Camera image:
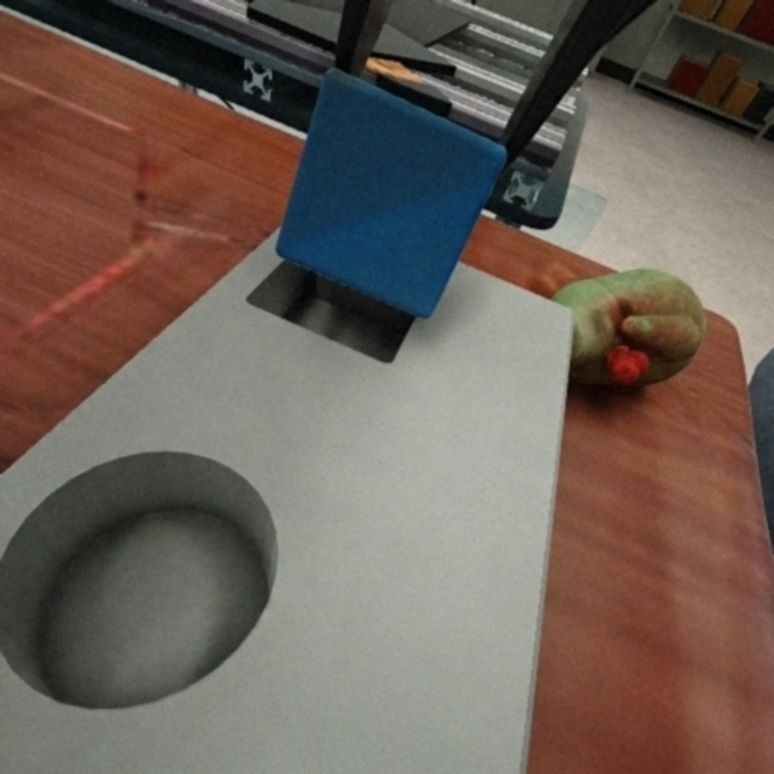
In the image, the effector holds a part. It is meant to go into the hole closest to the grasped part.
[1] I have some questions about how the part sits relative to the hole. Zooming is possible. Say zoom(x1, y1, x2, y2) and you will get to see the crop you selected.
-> zoom(140, 70, 530, 460)
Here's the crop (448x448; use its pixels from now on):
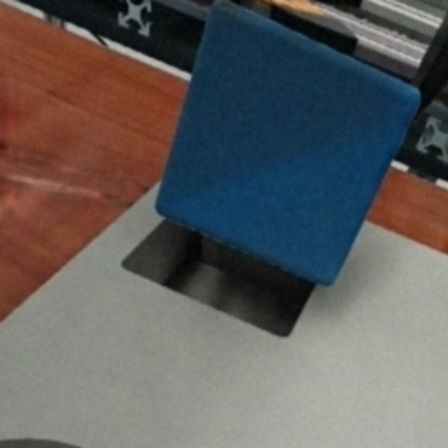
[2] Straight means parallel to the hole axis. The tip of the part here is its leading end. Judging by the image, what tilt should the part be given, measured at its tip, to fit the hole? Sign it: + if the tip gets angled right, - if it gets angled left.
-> 7°
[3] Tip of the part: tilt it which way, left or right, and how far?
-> 7° to the right
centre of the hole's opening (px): (237, 254)
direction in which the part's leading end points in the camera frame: [-0.37, 0.81, 0.46]
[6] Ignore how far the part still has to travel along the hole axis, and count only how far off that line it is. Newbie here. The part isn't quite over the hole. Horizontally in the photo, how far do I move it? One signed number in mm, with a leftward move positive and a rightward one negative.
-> +2.6 mm
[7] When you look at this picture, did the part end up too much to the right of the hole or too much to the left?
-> right
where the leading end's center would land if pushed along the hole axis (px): (251, 256)
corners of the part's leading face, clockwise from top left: (149, 213), (200, 182), (338, 242), (331, 292)
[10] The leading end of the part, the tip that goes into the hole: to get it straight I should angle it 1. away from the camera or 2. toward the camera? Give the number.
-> 1
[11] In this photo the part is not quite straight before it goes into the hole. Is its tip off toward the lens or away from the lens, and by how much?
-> Toward the lens, 18°
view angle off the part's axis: 74 deg
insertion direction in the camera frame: [-0.24, 0.65, 0.72]
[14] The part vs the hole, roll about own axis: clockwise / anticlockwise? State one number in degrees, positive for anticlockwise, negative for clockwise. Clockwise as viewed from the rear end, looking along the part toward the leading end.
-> 6
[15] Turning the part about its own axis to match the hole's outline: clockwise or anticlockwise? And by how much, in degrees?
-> clockwise, 6 deg
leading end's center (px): (257, 230)
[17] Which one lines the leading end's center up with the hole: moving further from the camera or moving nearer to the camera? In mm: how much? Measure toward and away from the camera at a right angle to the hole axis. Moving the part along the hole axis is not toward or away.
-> nearer, 0.7 mm
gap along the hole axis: 5.9 mm
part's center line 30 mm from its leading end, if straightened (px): (301, 59)
